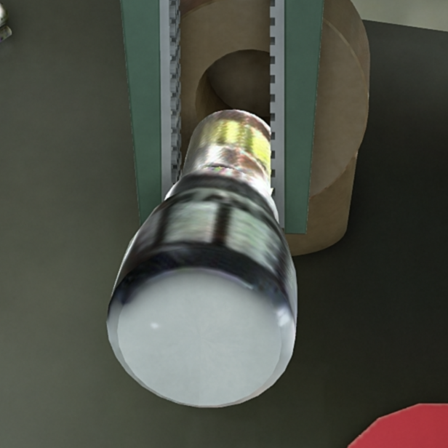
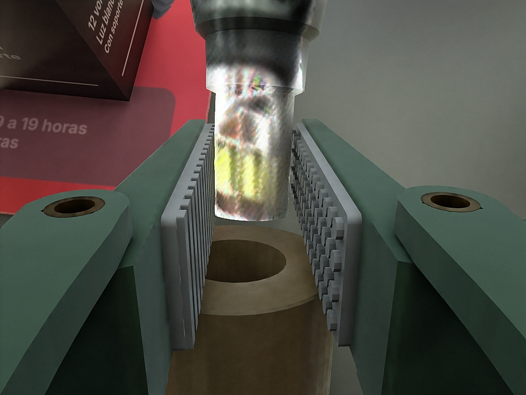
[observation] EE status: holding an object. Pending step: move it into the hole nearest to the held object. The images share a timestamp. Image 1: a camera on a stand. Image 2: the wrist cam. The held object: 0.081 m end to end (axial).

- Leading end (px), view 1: (233, 149)
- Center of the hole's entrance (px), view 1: (252, 105)
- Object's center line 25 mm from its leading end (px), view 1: (223, 202)
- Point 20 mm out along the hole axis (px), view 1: (247, 133)
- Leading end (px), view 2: (249, 214)
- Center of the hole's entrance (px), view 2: (234, 258)
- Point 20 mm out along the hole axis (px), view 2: (235, 183)
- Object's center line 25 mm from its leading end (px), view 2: (253, 119)
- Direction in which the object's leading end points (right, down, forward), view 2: [-0.04, 0.99, 0.13]
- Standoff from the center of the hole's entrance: 10 mm
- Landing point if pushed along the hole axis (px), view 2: (249, 247)
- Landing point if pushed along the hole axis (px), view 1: (236, 136)
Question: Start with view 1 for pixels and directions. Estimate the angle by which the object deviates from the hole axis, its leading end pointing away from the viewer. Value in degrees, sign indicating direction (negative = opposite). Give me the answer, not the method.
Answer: -8
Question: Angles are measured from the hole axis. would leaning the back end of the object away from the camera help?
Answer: no
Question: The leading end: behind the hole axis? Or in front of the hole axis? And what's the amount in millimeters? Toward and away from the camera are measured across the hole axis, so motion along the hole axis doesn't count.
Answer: 8 mm behind
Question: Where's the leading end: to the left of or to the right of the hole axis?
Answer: Left
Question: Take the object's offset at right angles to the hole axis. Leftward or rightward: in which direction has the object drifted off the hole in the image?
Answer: Leftward
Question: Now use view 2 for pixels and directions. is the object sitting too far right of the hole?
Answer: yes
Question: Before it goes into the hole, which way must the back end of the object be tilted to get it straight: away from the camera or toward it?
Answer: The back end must be tilted 8° toward the camera.
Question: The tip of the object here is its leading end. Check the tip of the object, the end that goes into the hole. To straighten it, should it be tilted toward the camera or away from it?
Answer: Away from it
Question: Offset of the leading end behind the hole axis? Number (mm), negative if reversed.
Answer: +7
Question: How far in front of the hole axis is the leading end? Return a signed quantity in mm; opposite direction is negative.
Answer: -7
